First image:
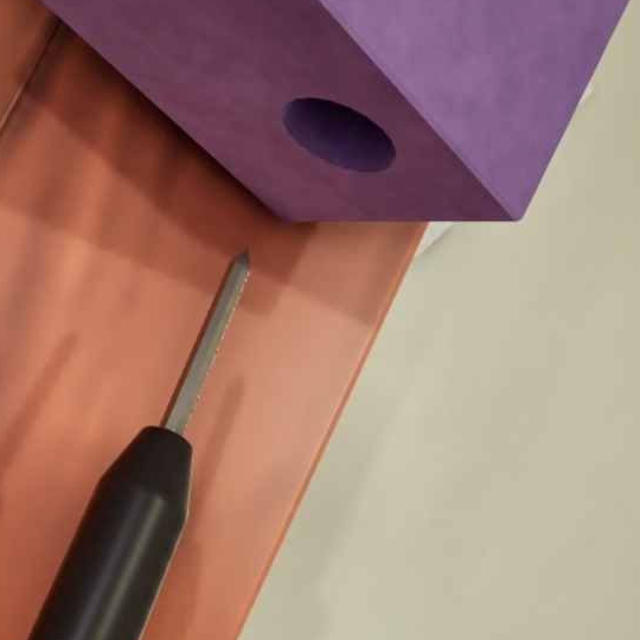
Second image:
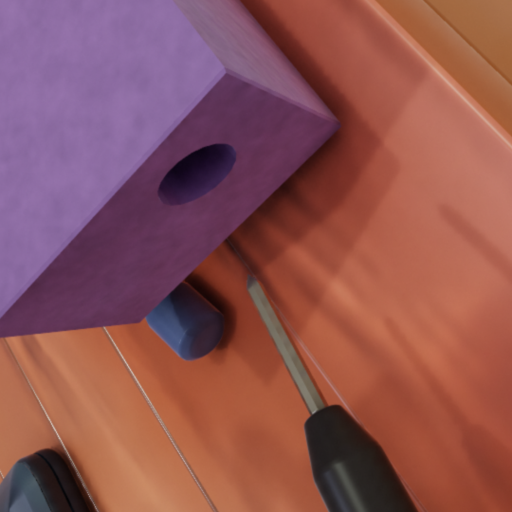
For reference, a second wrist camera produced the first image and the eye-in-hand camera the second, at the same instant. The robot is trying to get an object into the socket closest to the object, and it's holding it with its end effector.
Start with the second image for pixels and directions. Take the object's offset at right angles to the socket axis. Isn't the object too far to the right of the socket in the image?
No

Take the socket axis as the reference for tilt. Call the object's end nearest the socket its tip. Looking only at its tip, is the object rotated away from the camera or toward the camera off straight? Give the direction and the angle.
Away from the camera, 9°

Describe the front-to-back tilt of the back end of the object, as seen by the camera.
Leaning toward the camera

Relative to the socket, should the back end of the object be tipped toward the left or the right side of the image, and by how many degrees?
Toward the right side, 6 degrees

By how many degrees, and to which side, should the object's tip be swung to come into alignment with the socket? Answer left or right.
6 degrees, left

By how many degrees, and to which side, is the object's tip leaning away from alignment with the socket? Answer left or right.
6 degrees, right

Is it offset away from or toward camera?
Away

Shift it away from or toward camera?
Toward

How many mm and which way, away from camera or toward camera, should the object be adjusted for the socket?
2.0 mm toward the camera.
